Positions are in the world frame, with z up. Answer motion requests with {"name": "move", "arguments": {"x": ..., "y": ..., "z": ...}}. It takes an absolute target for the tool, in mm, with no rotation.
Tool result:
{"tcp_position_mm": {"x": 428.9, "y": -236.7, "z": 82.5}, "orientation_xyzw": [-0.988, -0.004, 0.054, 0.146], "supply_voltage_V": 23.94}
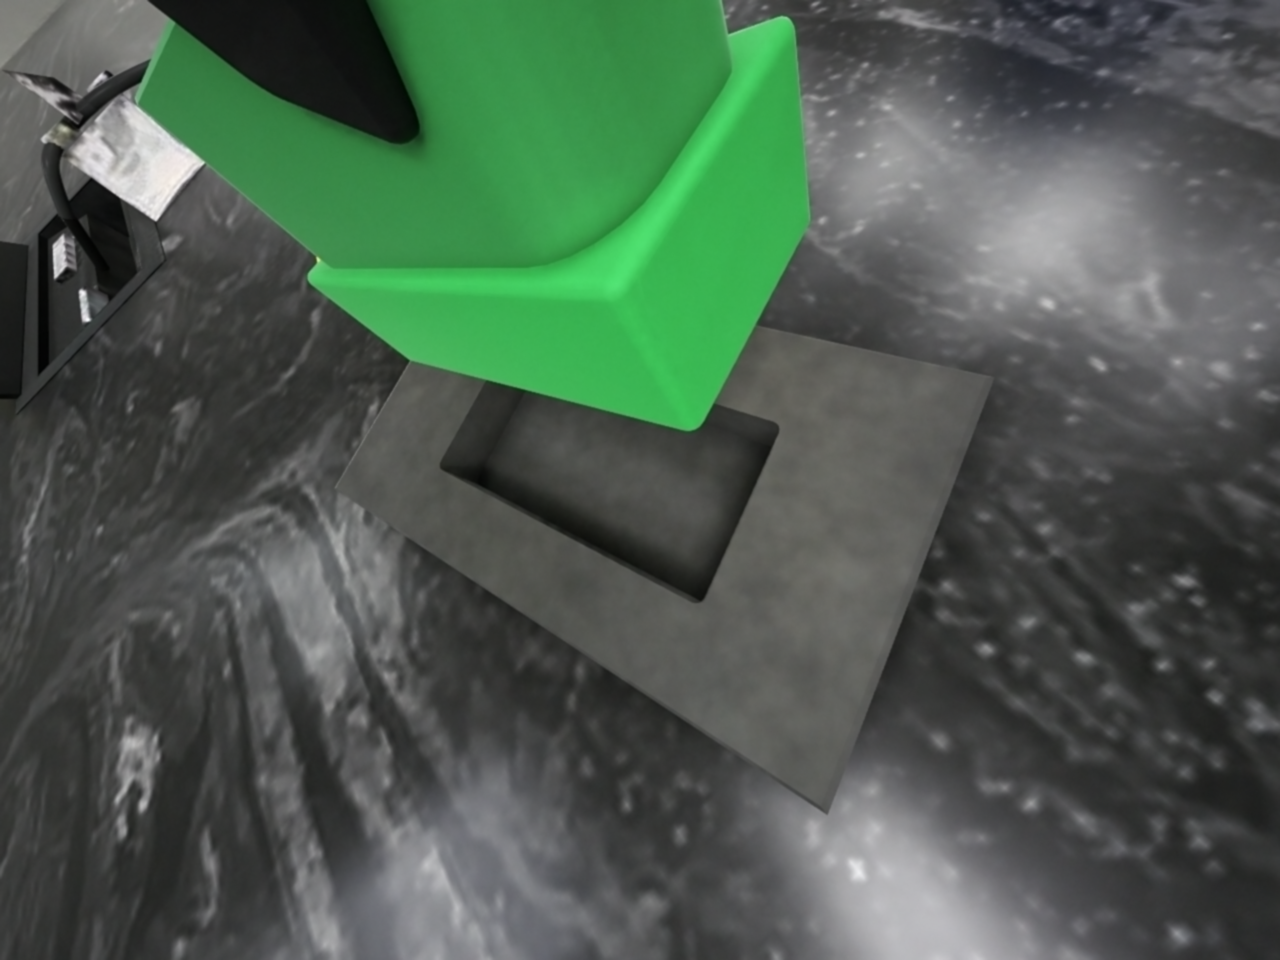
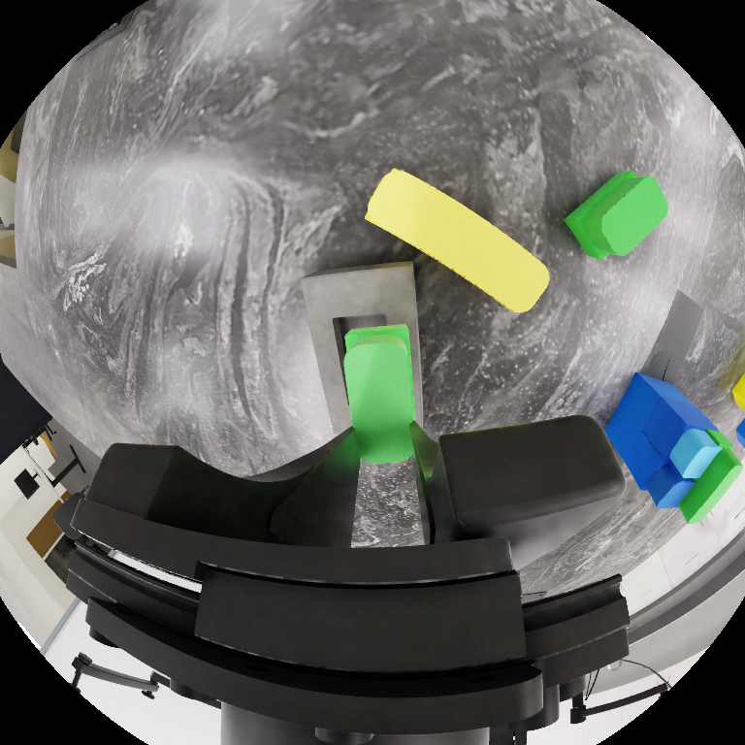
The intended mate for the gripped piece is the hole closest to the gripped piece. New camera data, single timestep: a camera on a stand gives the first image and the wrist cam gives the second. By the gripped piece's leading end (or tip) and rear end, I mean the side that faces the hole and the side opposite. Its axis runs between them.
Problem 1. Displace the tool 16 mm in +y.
{"name": "move", "arguments": {"x": 428.9, "y": -220.7, "z": 82.5}}
